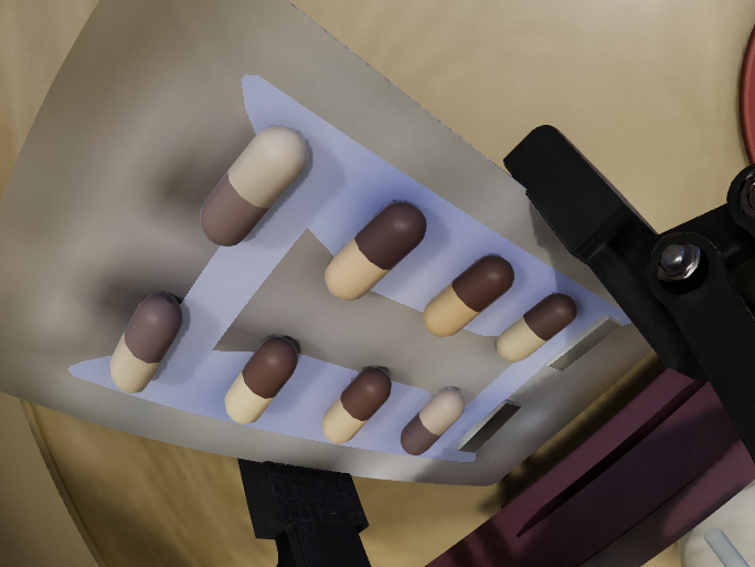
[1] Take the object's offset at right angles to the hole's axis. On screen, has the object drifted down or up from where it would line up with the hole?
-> Up
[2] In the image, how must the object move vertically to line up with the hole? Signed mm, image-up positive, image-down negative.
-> -9.4 mm
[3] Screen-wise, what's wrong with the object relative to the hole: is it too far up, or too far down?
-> It's too far up on the screen.
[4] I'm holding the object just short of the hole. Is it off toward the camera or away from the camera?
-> It's off away from the camera.
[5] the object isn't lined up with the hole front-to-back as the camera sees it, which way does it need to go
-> forward, toward the camera
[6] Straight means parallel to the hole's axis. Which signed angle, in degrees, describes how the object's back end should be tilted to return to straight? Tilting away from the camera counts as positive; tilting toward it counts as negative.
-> +6°
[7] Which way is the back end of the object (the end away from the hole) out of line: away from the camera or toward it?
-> Toward it
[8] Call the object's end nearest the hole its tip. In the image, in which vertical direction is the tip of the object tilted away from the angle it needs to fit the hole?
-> Up
